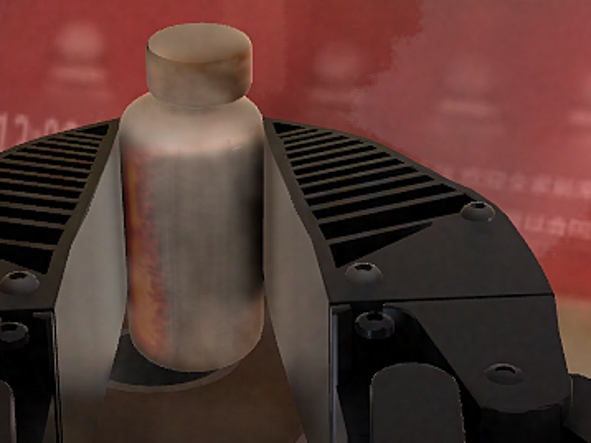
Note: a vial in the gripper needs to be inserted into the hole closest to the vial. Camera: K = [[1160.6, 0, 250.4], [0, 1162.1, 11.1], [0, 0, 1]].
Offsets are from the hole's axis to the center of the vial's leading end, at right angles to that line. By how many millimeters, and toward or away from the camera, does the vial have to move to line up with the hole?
5.2 mm away from the camera.
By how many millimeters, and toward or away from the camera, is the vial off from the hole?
5.2 mm toward the camera.
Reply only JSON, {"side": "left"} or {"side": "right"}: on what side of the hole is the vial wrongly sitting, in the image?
{"side": "right"}
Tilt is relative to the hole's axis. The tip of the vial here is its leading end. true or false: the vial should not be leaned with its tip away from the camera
true
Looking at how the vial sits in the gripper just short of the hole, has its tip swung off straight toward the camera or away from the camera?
Its tip has swung 14° away from the camera.
